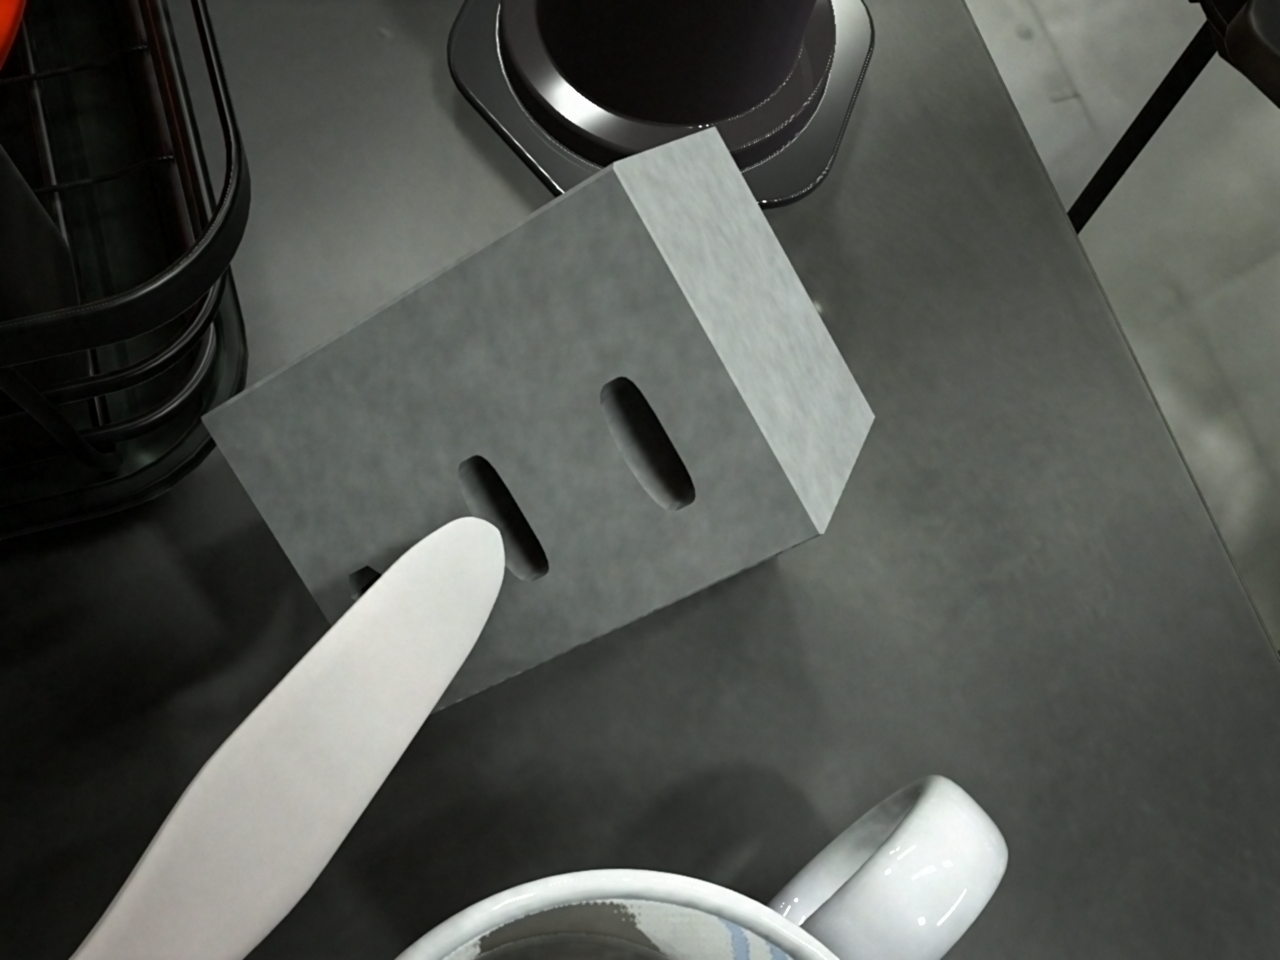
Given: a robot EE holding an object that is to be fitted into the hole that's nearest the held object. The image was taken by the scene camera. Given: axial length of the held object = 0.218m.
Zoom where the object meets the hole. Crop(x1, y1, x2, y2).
crop(270, 250, 730, 710)
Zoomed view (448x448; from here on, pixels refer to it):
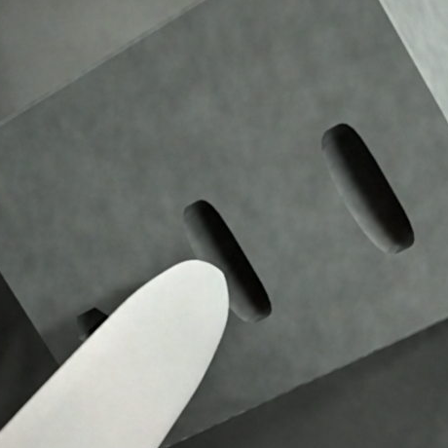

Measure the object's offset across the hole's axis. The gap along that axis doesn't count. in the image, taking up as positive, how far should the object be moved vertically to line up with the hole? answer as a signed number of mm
-4.4 mm

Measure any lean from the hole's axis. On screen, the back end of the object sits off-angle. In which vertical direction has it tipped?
Down

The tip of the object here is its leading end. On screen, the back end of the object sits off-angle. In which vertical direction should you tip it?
Up
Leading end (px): [217, 275]
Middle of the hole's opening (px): [224, 263]
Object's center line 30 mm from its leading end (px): [128, 388]
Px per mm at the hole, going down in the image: 6.5
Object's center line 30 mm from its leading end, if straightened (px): [119, 367]
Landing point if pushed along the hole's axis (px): [258, 237]
